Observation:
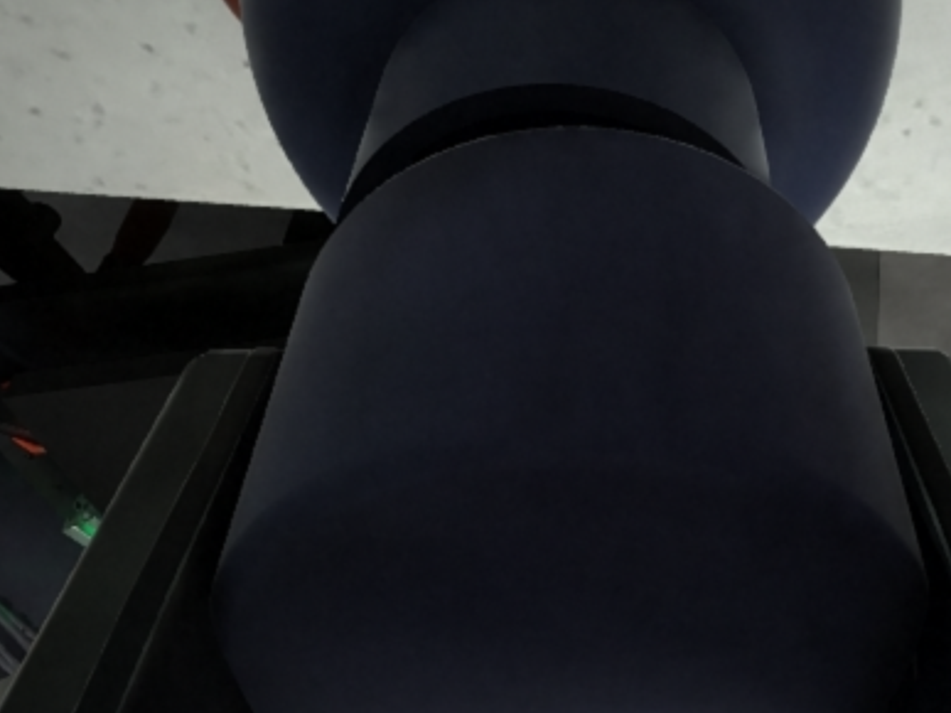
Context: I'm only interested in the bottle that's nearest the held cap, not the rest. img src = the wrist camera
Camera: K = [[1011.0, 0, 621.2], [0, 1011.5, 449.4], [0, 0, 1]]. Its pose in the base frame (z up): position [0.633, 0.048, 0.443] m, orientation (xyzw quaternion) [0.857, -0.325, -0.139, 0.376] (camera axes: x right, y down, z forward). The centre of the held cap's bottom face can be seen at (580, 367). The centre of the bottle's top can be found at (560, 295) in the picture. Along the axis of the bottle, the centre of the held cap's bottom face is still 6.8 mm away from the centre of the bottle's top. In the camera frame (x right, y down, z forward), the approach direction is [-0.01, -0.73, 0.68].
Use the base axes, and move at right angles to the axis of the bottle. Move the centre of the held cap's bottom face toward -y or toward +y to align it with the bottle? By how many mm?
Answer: +y, 2.5 mm
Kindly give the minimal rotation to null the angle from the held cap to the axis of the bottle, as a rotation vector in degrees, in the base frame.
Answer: [-1, 0, 0]
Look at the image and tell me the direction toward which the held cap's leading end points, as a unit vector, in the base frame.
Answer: [0.00, 0.01, -1.00]
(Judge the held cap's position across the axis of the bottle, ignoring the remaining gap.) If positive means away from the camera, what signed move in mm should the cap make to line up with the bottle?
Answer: -1.6 mm
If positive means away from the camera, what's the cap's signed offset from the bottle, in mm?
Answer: +1.6 mm
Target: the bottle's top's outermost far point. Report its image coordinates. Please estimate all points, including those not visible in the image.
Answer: (555, 448)
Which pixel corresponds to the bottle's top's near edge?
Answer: (567, 81)
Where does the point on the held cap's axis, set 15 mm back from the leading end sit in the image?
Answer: (578, 518)
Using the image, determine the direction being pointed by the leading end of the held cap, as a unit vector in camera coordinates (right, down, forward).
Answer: [-0.02, -0.74, 0.67]
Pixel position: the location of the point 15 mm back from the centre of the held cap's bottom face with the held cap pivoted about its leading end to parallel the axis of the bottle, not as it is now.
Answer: (576, 517)
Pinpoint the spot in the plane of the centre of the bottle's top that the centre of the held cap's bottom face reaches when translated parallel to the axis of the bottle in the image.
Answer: (582, 311)
